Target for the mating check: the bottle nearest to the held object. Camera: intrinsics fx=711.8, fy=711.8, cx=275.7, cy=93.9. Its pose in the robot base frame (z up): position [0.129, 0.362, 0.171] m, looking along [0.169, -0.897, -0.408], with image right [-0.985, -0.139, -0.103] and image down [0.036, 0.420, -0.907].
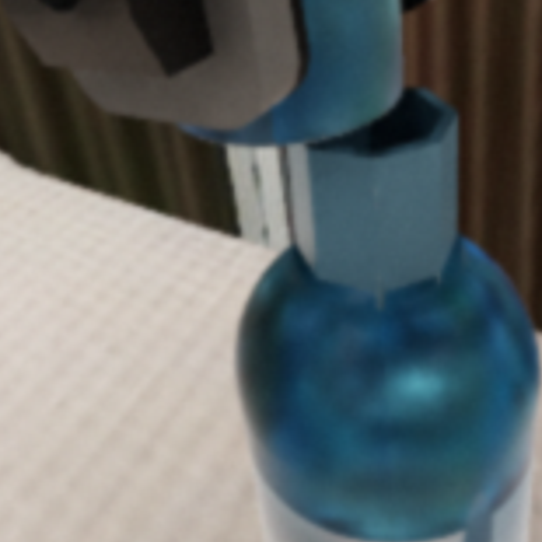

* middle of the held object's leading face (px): [286, 98]
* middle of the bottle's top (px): [369, 115]
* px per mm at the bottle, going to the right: 9.1
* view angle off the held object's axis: 67°
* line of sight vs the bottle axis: 64°
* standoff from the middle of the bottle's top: 4 mm
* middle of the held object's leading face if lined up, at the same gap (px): [367, 83]
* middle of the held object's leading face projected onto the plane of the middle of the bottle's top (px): [289, 129]

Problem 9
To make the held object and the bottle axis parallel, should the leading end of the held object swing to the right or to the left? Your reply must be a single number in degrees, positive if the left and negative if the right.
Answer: -1

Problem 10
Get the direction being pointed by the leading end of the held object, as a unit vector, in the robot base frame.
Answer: [0.01, 0.02, -1.00]

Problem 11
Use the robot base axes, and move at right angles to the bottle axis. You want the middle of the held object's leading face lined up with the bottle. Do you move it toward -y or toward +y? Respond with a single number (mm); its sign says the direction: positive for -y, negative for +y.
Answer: 3

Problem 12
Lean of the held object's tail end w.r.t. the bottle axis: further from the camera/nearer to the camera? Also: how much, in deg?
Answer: further, 1°

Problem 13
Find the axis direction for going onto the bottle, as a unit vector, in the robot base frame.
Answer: [0.00, 0.00, -1.00]
